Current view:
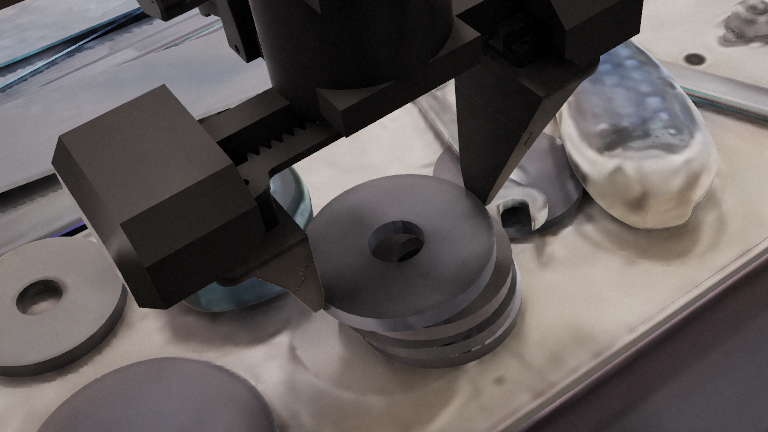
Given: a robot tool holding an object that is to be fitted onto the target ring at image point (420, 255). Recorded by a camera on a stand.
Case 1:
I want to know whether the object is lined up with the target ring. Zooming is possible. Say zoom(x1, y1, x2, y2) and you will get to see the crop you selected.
zoom(150, 2, 580, 432)
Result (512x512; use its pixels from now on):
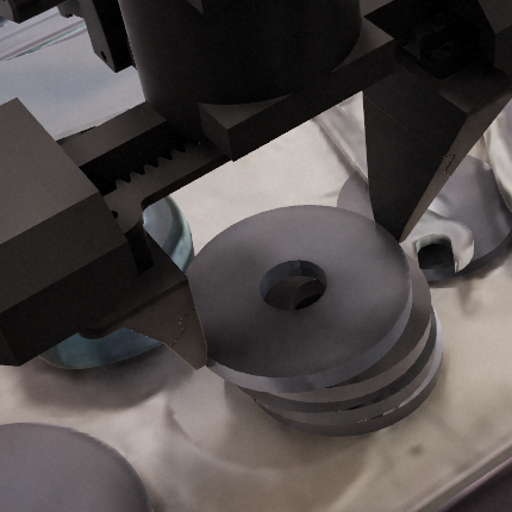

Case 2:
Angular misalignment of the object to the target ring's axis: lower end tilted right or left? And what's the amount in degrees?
right, 4°

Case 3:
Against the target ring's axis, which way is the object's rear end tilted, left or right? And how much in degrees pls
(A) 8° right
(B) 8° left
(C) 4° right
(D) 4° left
D

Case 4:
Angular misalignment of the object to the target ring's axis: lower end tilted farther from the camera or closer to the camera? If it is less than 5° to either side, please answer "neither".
neither

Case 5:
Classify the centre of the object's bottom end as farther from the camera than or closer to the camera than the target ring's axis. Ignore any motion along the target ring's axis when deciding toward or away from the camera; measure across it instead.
closer

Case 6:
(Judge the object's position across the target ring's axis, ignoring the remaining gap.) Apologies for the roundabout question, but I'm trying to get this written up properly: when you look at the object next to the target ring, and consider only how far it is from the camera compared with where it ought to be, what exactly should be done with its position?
Move it farther from the camera
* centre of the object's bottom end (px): [296, 300]
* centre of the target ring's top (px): [322, 301]
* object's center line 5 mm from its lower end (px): [294, 290]
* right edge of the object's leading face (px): [411, 284]
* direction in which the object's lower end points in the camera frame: [0.15, 0.70, 0.70]
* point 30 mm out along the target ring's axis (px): [317, 239]
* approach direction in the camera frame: [0.08, 0.70, 0.71]
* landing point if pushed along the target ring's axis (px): [300, 335]
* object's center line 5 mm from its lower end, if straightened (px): [295, 290]
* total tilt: 4°
